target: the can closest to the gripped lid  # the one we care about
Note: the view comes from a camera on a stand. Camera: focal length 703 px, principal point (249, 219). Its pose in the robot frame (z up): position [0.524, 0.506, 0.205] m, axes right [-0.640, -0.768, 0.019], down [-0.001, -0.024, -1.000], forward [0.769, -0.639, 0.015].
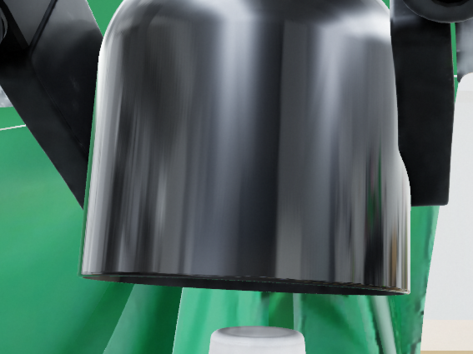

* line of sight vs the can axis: 82 degrees
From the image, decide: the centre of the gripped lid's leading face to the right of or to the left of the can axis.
left
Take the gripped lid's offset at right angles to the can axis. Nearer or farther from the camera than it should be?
nearer
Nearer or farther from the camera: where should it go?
farther
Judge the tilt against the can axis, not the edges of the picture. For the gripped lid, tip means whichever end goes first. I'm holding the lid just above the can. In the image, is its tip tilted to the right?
No
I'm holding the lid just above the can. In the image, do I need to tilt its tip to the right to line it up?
Yes
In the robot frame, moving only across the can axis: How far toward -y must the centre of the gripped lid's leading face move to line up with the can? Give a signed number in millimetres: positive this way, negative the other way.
3.2
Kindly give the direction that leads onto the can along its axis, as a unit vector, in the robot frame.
[0.00, 0.00, -1.00]
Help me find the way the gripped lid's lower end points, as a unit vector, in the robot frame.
[-0.07, 0.10, -0.99]
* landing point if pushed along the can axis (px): (242, 332)
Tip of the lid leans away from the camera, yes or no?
No
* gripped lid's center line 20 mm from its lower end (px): (249, 167)
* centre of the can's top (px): (257, 331)
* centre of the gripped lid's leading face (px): (243, 287)
